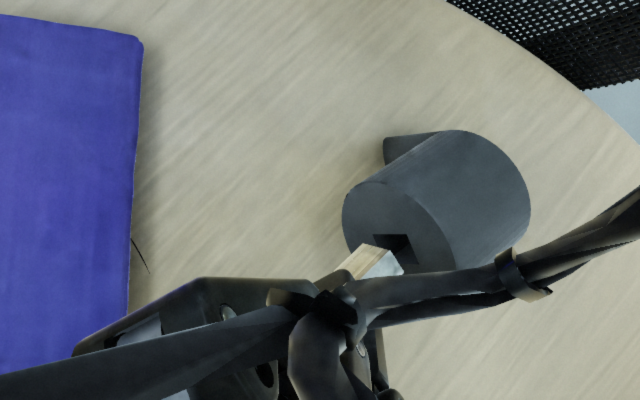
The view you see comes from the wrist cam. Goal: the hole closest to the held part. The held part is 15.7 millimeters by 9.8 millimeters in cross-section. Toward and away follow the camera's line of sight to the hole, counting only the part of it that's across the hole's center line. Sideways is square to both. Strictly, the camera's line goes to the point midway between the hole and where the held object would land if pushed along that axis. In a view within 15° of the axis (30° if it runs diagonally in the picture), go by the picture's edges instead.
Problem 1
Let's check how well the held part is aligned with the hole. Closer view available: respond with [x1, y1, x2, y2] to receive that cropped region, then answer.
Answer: [350, 200, 450, 300]
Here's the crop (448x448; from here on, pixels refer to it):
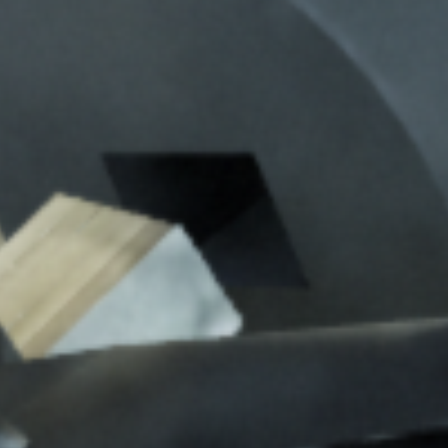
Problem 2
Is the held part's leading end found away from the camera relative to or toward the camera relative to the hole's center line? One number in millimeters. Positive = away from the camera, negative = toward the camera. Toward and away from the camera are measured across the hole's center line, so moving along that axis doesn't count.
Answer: -3
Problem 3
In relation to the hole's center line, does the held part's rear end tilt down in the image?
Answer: Yes
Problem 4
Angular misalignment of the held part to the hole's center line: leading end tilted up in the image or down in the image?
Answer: Up
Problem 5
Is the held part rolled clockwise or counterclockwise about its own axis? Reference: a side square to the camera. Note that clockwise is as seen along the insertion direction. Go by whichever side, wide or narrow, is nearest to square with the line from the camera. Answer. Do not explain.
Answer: Clockwise
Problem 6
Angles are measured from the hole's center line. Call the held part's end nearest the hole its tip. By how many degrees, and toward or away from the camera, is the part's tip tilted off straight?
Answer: 13 degrees, toward the camera.
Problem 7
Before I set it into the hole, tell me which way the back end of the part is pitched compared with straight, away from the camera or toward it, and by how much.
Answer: Away from the camera by 13°
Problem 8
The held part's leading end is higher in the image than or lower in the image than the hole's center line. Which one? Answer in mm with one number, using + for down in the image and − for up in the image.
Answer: 0
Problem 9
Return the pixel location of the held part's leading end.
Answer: x=151, y=254
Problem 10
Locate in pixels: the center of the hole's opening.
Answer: x=202, y=219
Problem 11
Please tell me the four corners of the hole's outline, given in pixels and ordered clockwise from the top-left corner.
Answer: x=100, y=153, x=257, y=153, x=310, y=289, x=152, y=281
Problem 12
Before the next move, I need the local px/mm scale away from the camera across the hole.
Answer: 7.7
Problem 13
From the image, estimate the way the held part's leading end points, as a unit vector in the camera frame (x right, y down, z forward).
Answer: [0.70, -0.62, 0.36]
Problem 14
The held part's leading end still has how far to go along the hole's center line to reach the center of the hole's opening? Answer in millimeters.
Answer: 8 mm
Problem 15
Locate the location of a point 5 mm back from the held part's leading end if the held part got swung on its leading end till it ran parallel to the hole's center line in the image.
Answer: x=107, y=287
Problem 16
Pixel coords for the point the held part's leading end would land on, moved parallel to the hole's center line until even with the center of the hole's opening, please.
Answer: x=221, y=200
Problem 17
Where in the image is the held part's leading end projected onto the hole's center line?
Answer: x=133, y=273
